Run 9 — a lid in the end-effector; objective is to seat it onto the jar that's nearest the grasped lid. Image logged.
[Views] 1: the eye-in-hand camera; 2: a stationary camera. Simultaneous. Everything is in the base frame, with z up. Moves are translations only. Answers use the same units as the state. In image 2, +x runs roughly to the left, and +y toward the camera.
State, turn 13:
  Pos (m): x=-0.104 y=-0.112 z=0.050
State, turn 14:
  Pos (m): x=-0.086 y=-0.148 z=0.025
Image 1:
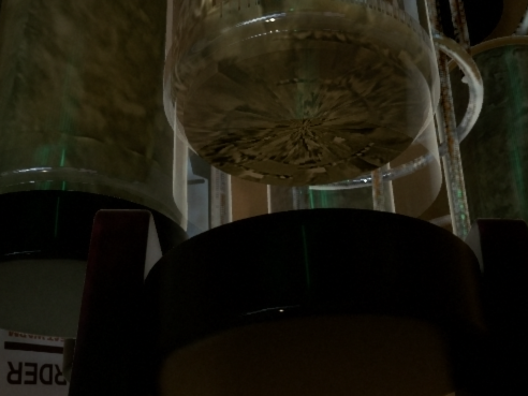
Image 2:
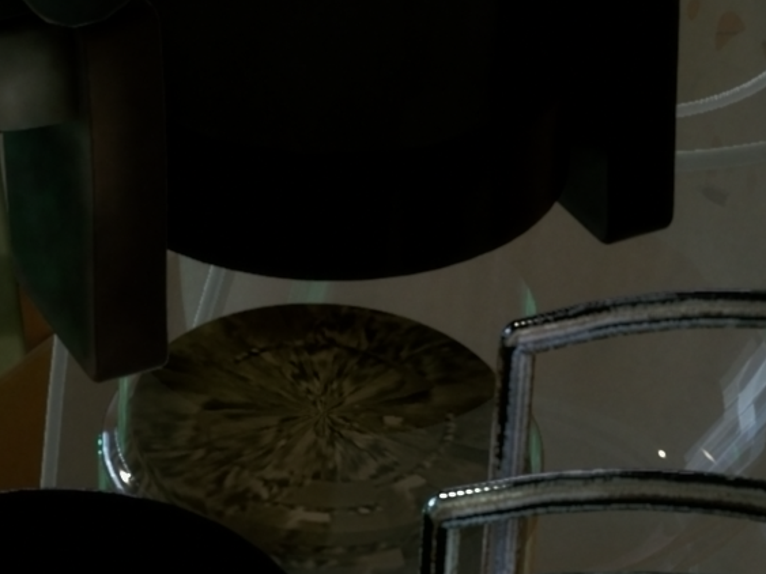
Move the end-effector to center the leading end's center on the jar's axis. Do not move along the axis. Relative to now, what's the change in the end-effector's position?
x=-0.001 y=0.002 z=0.000

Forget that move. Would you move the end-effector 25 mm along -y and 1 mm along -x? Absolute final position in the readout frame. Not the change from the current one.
x=-0.087 y=-0.173 z=0.025
